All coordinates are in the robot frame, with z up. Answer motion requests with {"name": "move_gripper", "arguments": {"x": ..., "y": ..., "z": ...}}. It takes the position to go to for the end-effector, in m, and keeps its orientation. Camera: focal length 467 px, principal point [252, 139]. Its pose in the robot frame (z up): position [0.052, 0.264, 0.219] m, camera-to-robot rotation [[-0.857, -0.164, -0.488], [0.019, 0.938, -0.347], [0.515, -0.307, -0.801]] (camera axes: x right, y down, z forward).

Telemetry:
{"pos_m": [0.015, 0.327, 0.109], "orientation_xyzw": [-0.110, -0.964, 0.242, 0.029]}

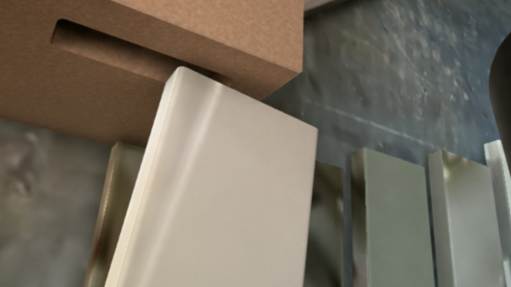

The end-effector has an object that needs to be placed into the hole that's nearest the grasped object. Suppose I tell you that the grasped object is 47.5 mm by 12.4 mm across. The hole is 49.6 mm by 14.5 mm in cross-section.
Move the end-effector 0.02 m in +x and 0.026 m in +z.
{"name": "move_gripper", "arguments": {"x": 0.035, "y": 0.327, "z": 0.135}}
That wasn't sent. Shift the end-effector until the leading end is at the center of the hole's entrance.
{"name": "move_gripper", "arguments": {"x": 0.045, "y": 0.319, "z": 0.107}}
